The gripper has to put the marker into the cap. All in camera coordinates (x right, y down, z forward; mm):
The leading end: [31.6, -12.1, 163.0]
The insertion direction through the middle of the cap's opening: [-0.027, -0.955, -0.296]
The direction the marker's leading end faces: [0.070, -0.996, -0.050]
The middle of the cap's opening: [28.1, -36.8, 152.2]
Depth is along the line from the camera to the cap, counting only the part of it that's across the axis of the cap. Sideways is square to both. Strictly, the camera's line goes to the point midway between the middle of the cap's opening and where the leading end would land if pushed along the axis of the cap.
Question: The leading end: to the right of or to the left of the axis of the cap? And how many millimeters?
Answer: 2 mm right
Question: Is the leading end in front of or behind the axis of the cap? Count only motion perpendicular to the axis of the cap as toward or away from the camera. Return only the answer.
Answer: behind
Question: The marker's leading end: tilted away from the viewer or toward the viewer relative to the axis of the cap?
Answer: away
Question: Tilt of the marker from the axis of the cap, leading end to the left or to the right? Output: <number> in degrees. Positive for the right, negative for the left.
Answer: 3
